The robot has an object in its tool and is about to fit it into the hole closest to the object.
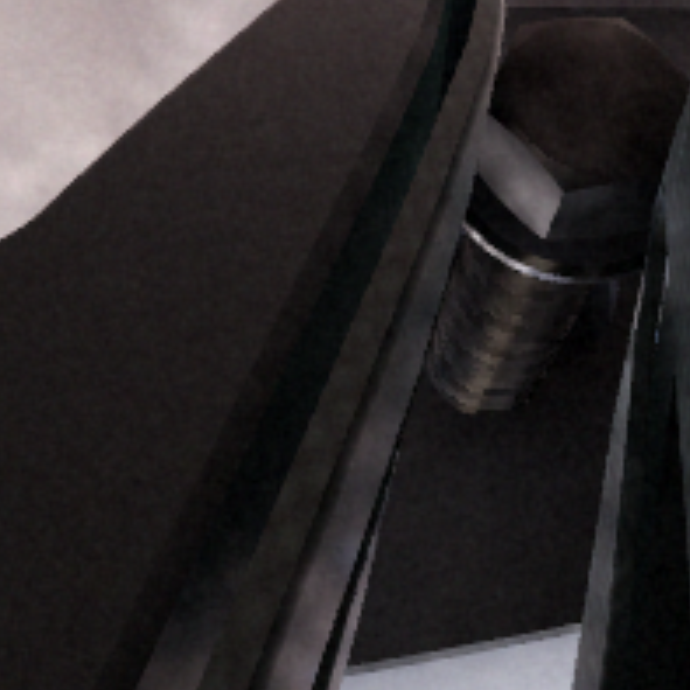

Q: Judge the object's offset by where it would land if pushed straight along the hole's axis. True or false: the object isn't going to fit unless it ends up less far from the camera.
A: False
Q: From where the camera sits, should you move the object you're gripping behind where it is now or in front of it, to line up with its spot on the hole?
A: Behind
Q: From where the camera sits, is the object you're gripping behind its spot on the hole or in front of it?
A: In front
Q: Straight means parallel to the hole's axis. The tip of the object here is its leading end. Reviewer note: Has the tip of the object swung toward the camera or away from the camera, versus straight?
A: The tip has swung 2.1° away from the camera.
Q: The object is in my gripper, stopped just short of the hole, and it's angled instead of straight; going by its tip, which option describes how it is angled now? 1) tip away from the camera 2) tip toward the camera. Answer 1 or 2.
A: 1
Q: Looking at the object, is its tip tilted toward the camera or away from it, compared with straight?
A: away
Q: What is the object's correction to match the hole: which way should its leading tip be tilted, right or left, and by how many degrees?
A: Right, 13.6 degrees
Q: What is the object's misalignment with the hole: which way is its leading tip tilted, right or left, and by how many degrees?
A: Left, 13.6 degrees
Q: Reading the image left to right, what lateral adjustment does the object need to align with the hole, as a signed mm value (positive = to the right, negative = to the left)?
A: +3.6 mm
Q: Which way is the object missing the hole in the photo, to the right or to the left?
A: It's missing it to the left.
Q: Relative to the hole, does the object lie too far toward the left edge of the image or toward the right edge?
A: It lies too far toward the left edge.
